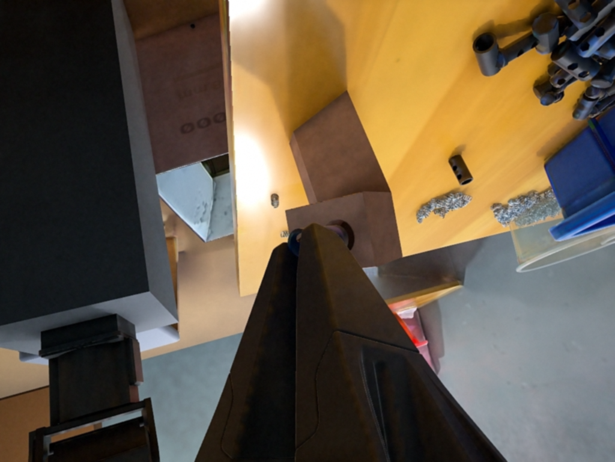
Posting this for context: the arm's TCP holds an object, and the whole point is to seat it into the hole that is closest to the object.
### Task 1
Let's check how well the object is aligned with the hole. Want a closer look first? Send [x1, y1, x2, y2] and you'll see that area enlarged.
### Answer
[290, 180, 410, 300]
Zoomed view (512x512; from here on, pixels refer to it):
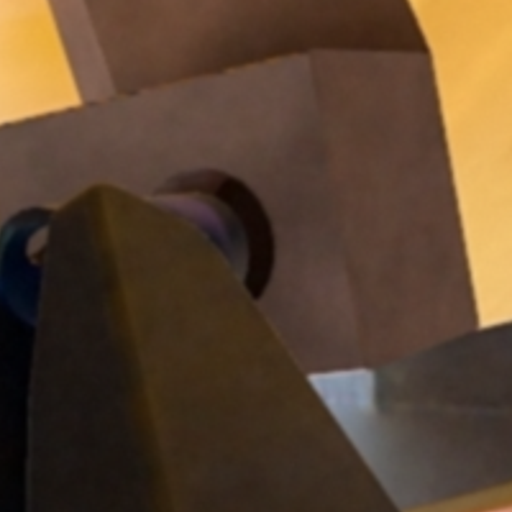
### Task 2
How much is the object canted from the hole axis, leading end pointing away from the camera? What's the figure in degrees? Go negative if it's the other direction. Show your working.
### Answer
Leading end at [201, 251]
10 mm back along its center line: [117, 263]
If it were straight, that would be at [127, 265]
The difference has a component of 10.4 px away from the camera
At about 12.62 px/mm, that's 10.4 / 12.62 = 0.8 mm
Its rear end leans asin(0.8 / 10) = 5° that way, so its leading end points towards the camera
So: -5
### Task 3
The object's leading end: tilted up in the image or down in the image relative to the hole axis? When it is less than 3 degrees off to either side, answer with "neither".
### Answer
neither
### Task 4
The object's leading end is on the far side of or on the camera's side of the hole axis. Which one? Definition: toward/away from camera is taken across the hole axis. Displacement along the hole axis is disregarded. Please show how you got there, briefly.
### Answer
Leading end at [201, 251], hole at [204, 246]
Gap along the axis ≈ 4.9 mm
Pushed straight in, it lands at [234, 245]
Its miss has a component of 29.9 px towards the camera
Scale that way ≈ 11.7 px/mm
Offset = 29.9 / 11.7 = 2.6 mm
So: camera's side
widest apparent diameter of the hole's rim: 157 px
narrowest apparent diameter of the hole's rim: 136 px
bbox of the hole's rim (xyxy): [137, 167, 274, 324]
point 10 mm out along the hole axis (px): [133, 259]
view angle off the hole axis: 30 degrees
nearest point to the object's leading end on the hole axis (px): [171, 252]
